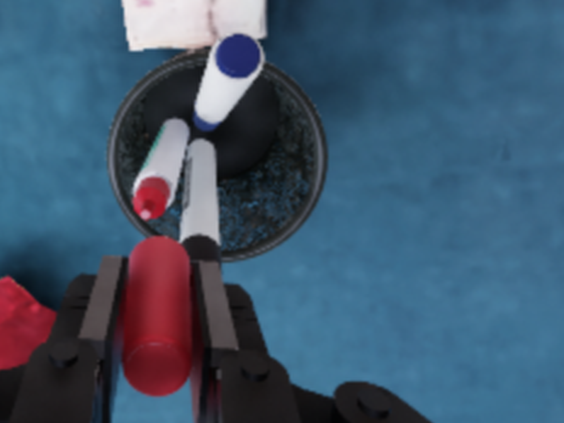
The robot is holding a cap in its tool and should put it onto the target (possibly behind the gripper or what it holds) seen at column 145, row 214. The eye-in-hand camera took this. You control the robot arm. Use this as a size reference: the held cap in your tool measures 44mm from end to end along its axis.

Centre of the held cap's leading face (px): (159, 264)
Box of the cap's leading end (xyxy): [128, 235, 189, 292]
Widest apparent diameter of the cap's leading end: 61 px
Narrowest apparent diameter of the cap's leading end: 56 px
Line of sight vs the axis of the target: 23 deg
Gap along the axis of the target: 29 mm
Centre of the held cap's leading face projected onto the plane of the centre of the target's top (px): (165, 223)
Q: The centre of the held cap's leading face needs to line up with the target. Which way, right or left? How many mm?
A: Left, 7 mm
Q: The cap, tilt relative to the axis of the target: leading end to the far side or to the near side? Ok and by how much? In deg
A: Far side, 1 deg
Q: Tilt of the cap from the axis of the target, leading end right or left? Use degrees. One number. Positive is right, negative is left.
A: -4
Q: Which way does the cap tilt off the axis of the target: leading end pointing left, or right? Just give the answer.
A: Left
